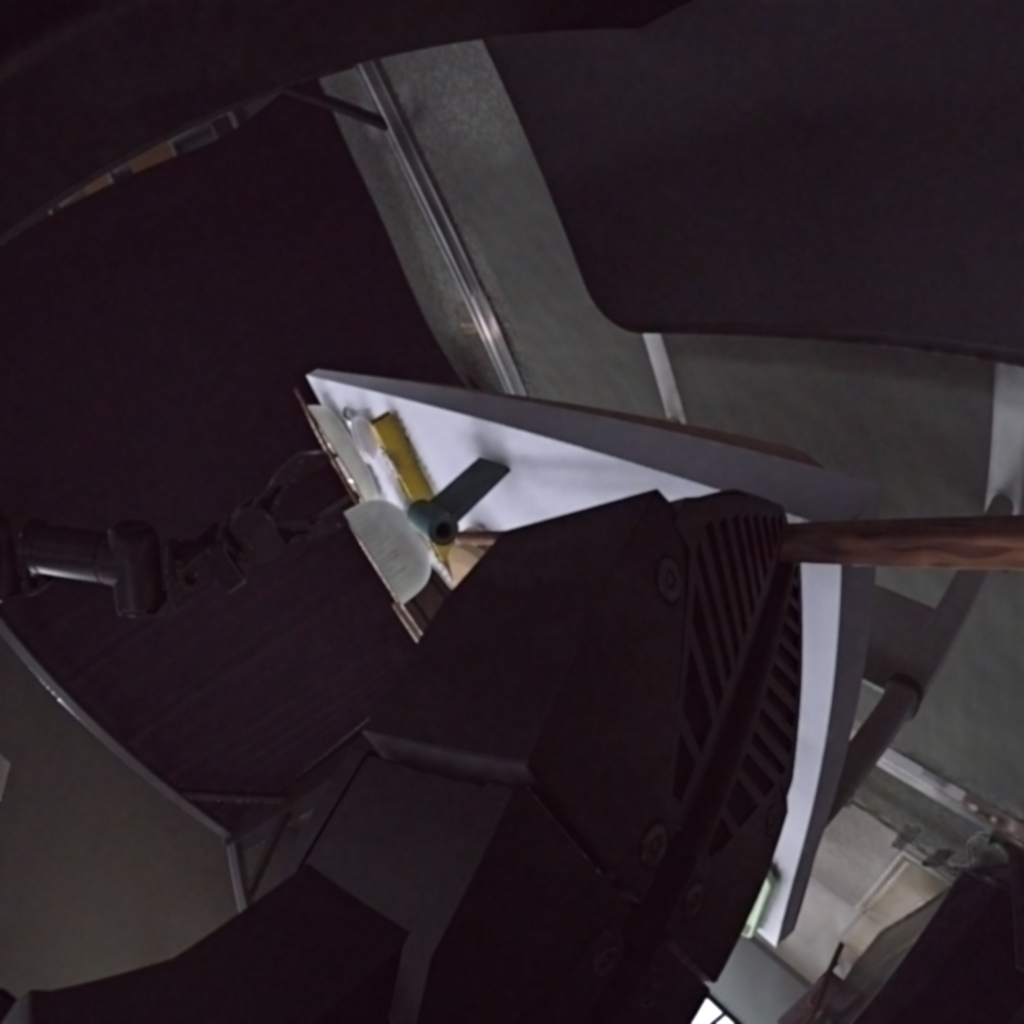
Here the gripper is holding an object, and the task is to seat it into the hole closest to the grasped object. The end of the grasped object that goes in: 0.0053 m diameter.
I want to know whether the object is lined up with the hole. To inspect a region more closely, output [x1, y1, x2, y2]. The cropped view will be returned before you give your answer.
[420, 500, 520, 600]
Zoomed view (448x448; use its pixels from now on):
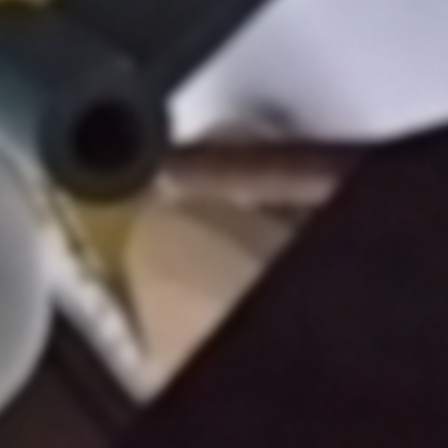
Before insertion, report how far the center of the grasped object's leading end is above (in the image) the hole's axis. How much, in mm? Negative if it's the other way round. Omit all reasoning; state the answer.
-1.0
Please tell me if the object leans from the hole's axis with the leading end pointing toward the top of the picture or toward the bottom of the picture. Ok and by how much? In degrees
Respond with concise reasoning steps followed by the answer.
Leading end at x=182, y=165
30 mm back along its center line: x=324, y=169
If it were straight, that would be at x=317, y=260
The difference has a component of 85.9 px toward the top of the picture
At about 11.37 px/mm, that's 85.9 / 11.37 = 7.6 mm
Its back end leans asin(7.6 / 30) = 15° that way, so its leading end points toward the bottom of the picture
So: 15° down
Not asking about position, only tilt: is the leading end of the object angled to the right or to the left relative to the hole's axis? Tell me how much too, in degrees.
2° left
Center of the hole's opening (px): x=106, y=136
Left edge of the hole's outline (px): x=68, y=141
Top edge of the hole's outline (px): x=105, y=96
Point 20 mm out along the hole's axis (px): x=184, y=193
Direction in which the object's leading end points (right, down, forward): [-0.48, 0.03, 0.88]
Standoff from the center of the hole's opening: 9.1 mm
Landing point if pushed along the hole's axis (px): x=147, y=140
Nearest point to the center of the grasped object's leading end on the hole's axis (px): x=140, y=161
